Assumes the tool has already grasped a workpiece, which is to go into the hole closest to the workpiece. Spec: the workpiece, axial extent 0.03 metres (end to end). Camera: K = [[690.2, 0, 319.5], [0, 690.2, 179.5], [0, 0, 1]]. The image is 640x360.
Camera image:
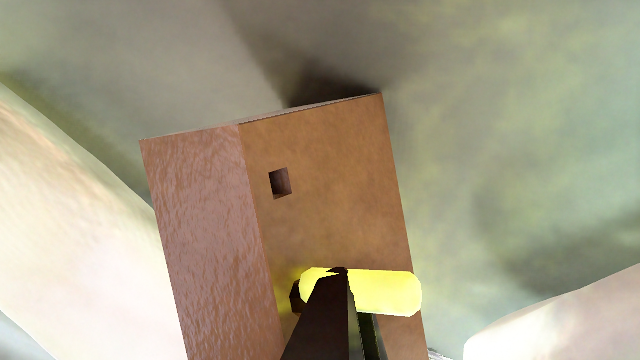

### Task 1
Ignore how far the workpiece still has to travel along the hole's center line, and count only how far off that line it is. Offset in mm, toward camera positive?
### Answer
-0.6 mm
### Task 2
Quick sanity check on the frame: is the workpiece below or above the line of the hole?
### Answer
Above
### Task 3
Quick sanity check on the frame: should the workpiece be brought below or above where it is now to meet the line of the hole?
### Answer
Below
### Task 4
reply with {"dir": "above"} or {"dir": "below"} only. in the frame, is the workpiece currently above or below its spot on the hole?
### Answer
{"dir": "above"}
